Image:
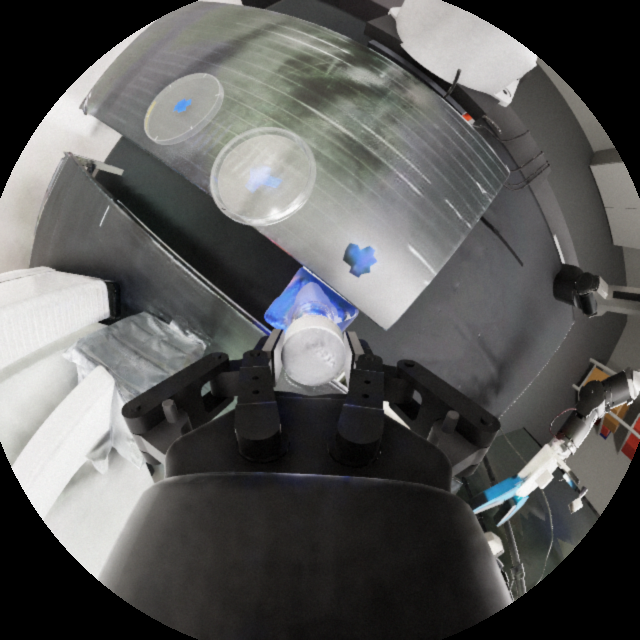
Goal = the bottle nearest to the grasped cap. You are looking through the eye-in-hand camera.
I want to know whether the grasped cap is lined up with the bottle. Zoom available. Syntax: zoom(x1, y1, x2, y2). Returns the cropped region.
zoom(250, 280, 370, 400)
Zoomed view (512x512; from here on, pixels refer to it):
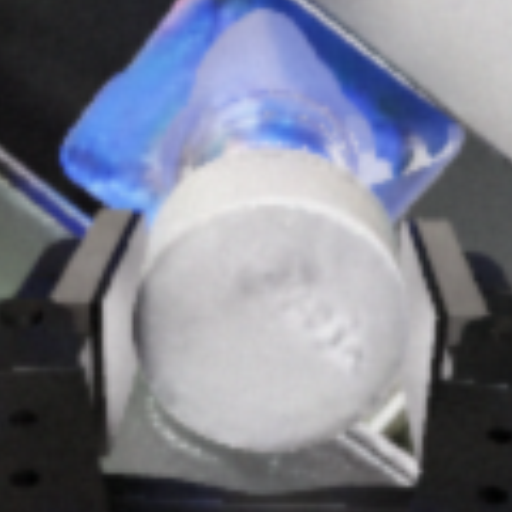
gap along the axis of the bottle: 3.10 cm
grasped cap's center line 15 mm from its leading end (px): (271, 310)
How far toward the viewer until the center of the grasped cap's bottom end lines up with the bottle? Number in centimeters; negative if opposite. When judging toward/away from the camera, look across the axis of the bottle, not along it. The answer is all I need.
-0.31
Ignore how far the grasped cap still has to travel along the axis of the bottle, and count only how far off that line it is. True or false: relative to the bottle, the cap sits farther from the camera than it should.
False
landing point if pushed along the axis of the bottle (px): (272, 207)
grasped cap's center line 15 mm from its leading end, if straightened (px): (271, 308)
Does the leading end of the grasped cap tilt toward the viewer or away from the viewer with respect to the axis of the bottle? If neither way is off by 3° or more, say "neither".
neither
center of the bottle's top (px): (273, 223)
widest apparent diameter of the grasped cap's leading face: 254 px
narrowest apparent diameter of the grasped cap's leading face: 233 px
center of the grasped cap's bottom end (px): (272, 269)
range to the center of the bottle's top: 19.0 cm
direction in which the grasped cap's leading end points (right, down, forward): [-0.02, -0.30, 0.95]
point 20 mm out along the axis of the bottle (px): (273, 262)
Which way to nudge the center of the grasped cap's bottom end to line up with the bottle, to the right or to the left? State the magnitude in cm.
0.02 cm right
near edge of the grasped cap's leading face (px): (273, 146)
